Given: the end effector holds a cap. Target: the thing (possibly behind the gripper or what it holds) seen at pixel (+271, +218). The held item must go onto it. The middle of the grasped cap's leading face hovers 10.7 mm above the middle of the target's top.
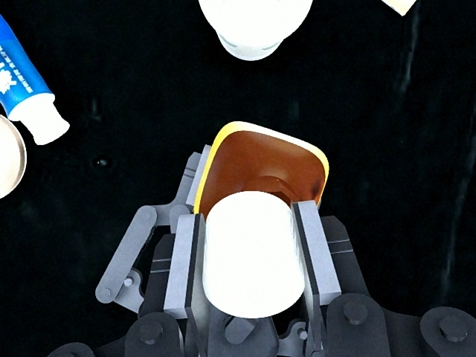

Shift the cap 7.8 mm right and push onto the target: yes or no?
No. Swing the cap's rear end 27 degrees up in the image, pivoting on its leading end. Then make that move, and guide it straight on.
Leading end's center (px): (250, 226)
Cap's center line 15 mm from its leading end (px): (252, 260)
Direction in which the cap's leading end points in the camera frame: [-0.02, -0.57, 0.82]
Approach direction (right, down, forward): [-0.01, -0.13, 0.99]
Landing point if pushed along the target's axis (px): (249, 219)
